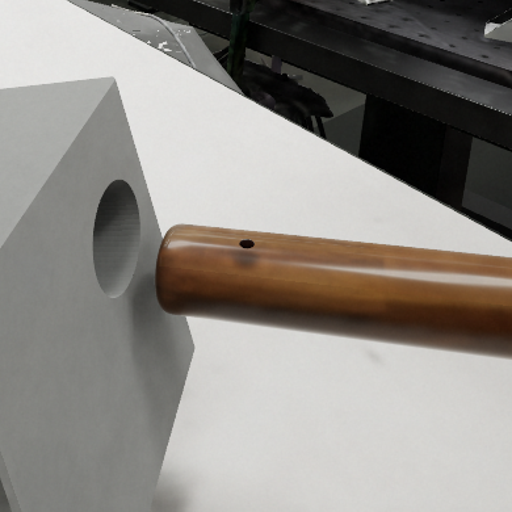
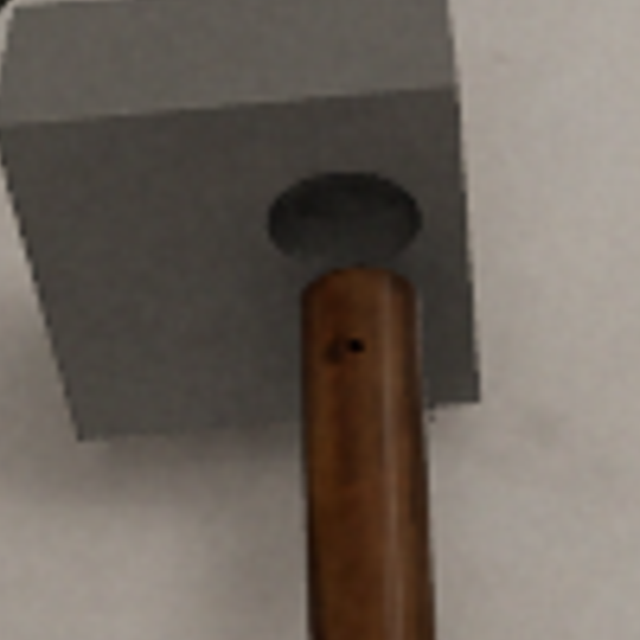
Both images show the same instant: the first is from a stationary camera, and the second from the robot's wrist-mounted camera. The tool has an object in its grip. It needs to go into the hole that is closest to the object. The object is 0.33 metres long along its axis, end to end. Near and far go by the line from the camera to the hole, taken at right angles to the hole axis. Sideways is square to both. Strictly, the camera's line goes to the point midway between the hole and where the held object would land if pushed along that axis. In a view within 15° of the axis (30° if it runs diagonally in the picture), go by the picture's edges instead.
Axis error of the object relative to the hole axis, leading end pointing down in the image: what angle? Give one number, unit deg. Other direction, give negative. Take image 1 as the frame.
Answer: -6

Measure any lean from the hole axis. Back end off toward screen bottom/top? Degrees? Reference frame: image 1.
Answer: Toward screen bottom, 6°

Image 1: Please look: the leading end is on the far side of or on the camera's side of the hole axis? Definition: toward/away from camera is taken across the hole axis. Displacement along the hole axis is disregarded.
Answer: far side

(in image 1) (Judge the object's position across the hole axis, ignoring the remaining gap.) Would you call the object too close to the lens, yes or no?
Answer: No

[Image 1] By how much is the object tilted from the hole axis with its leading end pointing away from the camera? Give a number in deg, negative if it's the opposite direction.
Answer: -4

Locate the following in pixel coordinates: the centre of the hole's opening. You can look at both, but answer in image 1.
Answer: (118, 236)

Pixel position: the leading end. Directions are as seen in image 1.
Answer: (163, 265)

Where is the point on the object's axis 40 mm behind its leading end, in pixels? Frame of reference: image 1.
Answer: (409, 295)

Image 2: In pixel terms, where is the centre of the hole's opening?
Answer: (343, 221)

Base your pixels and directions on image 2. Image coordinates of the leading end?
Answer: (358, 287)

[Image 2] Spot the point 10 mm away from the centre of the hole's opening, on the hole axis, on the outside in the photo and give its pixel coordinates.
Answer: (345, 269)

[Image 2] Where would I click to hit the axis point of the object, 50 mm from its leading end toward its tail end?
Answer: (371, 603)

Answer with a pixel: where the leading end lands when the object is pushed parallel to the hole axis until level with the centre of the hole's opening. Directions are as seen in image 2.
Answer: (357, 258)

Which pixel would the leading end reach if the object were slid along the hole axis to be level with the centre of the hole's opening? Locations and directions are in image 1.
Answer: (130, 265)

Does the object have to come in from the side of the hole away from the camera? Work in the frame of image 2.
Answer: Yes

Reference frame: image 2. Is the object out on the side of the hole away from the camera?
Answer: Yes
